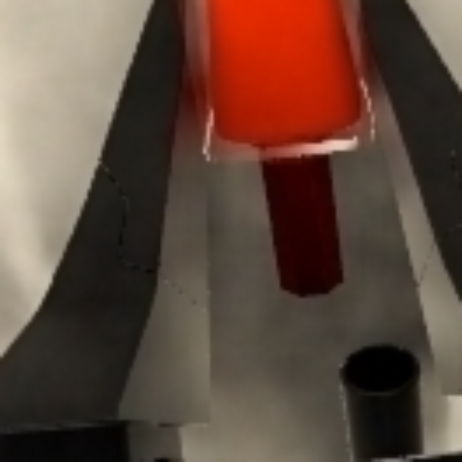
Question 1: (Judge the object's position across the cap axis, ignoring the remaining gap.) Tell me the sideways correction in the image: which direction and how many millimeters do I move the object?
Right, 11 mm
